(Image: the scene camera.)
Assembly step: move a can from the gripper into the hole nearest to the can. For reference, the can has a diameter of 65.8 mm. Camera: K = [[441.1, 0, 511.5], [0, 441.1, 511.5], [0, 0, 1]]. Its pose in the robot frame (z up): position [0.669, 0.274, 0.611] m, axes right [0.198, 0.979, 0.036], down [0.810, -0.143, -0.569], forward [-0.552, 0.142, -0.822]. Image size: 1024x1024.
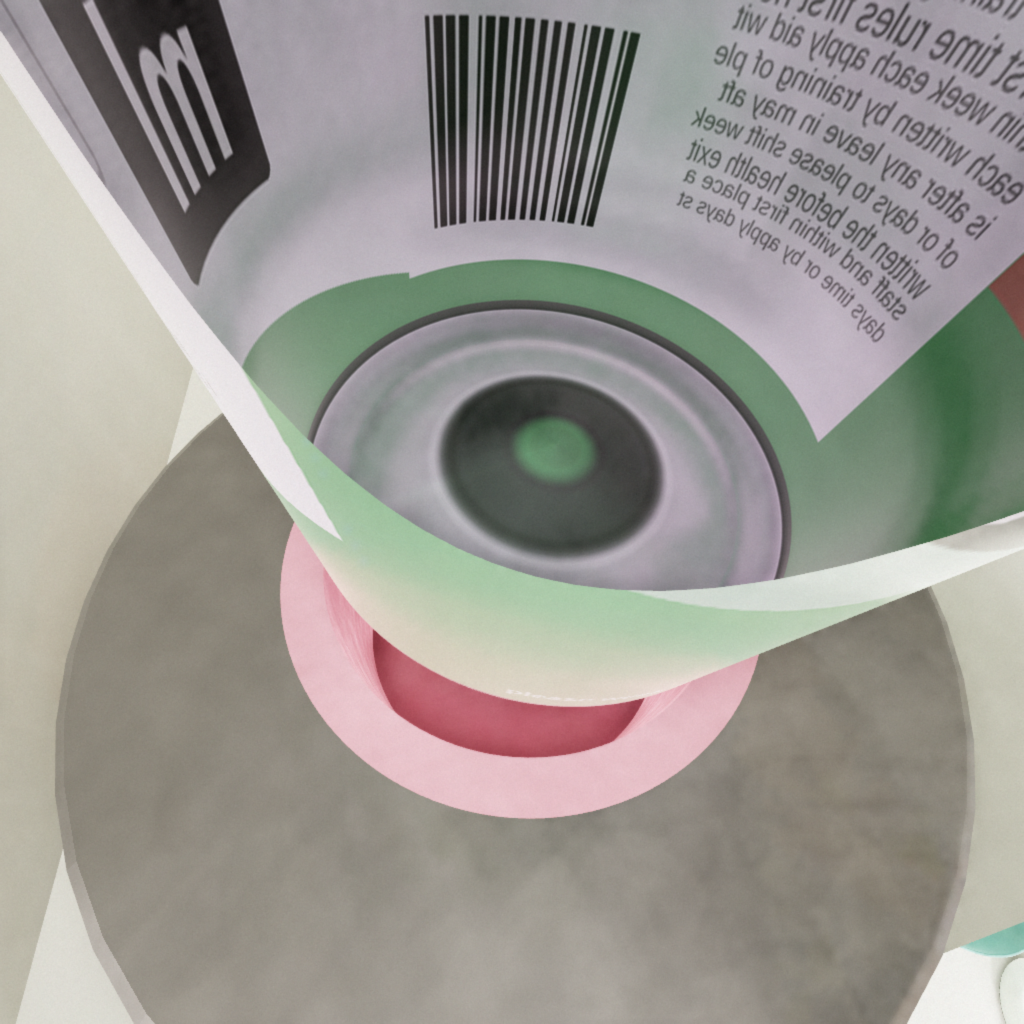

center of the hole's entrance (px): [525, 536]
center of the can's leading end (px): [550, 465]
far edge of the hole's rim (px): [544, 406]
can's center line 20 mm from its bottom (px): [582, 354]
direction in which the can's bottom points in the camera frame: [-0.10, 0.51, 0.86]
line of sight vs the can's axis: 38°
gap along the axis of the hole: 17.8 mm
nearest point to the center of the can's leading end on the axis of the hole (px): [532, 472]
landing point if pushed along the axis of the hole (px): [539, 530]
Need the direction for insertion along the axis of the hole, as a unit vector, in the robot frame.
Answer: [0.00, 0.00, -1.00]
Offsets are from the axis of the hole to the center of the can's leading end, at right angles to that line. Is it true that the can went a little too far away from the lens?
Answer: Yes
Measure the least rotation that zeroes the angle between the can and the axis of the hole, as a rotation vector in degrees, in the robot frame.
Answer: [3, -5, 0]
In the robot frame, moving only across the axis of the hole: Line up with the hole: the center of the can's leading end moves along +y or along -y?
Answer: -y
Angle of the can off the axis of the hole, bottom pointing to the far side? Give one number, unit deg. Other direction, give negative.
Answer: +3
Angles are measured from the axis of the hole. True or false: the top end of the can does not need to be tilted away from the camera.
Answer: False
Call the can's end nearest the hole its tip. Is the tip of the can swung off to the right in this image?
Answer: No.
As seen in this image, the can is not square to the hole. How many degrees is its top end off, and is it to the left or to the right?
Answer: 4 degrees, to the right
